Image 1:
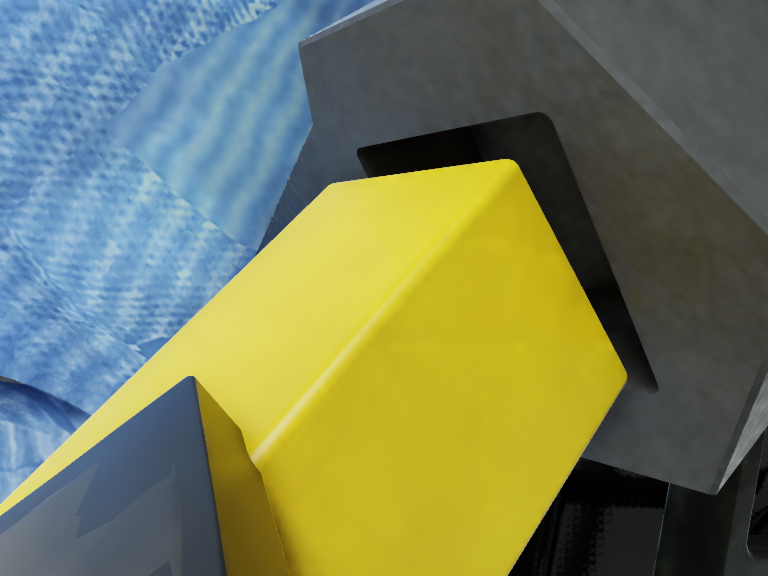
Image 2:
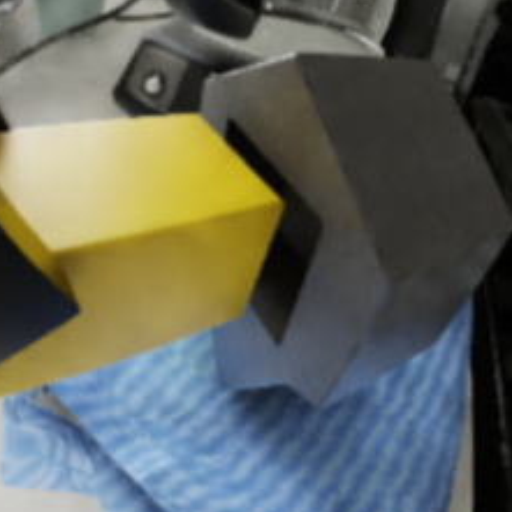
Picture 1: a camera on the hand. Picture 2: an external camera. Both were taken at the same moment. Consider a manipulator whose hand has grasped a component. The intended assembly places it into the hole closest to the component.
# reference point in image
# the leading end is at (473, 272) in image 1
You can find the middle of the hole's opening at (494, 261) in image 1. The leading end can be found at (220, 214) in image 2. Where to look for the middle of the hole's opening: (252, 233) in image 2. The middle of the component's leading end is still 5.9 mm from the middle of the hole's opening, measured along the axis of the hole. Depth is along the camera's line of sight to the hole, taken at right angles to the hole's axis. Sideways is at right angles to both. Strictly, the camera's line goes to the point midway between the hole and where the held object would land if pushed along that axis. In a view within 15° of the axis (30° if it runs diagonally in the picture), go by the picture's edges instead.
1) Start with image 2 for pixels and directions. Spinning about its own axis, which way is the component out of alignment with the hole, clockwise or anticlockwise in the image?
It's out clockwise.
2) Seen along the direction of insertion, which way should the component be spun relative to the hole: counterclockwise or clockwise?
It should be spun counterclockwise.
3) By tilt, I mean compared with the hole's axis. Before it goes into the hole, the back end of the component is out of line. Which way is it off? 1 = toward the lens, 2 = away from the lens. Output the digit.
1
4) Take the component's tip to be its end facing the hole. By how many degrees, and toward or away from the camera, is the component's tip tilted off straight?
9 degrees, away from the camera.
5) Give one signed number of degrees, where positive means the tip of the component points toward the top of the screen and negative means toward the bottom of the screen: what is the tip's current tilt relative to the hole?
2
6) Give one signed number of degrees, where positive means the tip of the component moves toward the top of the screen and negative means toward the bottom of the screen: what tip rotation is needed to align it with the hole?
-2
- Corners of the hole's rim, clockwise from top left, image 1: (353, 148), (547, 109), (662, 395), (459, 358)
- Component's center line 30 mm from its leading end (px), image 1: (287, 502)
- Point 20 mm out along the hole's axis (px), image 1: (368, 368)
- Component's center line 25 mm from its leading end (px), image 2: (82, 245)
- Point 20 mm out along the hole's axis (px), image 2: (147, 255)
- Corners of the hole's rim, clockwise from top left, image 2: (228, 114), (324, 222), (279, 349), (209, 239)
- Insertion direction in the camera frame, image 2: [0.82, -0.11, 0.57]
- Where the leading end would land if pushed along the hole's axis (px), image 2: (249, 209)
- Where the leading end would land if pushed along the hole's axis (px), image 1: (509, 242)
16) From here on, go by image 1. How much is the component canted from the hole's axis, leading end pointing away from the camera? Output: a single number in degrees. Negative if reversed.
0
